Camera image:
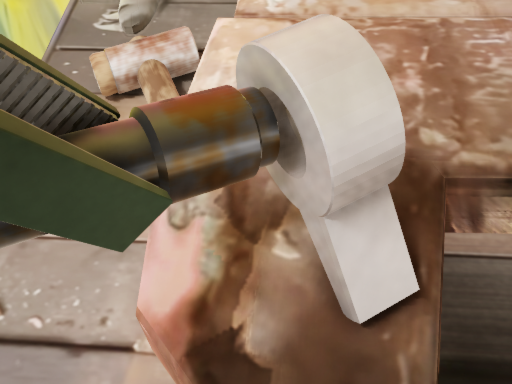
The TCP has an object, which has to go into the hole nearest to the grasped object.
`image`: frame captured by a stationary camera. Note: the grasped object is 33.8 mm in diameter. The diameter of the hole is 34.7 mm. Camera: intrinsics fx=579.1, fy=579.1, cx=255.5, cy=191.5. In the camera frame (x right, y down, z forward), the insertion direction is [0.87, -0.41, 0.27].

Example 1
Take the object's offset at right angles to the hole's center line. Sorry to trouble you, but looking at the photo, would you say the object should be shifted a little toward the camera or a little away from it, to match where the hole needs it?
toward
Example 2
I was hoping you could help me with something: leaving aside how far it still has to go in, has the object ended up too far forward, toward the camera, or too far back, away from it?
back
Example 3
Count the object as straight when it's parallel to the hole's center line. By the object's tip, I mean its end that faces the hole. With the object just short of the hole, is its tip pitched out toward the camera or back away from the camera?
Back away from the camera
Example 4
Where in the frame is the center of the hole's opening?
(279, 133)
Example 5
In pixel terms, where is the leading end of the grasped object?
(263, 125)
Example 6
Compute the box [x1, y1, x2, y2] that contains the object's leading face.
[244, 87, 283, 161]
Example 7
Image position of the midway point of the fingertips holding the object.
(112, 173)
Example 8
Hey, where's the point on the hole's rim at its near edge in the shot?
(296, 126)
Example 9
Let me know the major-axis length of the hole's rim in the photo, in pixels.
99 px
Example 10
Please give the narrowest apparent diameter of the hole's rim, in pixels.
34 px
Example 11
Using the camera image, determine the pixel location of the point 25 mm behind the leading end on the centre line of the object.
(200, 142)
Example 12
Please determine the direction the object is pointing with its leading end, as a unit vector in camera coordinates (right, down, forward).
[0.86, -0.29, 0.41]
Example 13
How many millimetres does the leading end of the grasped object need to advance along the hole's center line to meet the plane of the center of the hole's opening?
2 mm
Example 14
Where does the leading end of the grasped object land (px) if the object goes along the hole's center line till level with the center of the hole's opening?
(268, 122)
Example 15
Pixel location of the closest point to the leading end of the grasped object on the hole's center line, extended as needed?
(274, 136)
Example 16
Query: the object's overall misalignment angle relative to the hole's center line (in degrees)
11°
